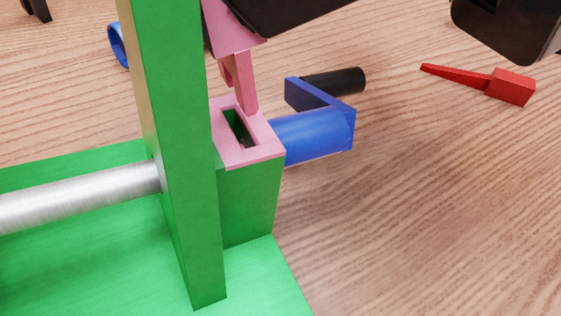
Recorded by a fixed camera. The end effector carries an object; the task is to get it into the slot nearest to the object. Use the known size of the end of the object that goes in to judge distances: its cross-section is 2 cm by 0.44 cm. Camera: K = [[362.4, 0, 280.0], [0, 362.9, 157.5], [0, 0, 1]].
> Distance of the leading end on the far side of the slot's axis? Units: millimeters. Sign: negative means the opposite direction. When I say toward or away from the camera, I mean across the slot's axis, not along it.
0
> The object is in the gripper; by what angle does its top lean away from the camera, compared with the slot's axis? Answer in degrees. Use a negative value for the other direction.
-6.1
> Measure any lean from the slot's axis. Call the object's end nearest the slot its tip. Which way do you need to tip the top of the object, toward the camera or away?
away
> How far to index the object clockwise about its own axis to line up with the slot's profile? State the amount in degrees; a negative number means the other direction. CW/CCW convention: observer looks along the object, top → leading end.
1.2
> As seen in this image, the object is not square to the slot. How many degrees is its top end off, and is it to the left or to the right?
9.9 degrees, to the left
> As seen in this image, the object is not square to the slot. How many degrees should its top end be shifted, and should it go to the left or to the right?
9.9 degrees, to the right
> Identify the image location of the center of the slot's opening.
[238, 124]
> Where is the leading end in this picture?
[240, 96]
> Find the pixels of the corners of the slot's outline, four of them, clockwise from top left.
[219, 106], [234, 103], [258, 144], [241, 148]
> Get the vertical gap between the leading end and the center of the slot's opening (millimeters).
11
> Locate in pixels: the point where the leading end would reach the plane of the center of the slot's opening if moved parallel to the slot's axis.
[239, 123]
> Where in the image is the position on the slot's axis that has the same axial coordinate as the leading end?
[239, 97]
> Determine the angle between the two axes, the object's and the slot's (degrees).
11.6
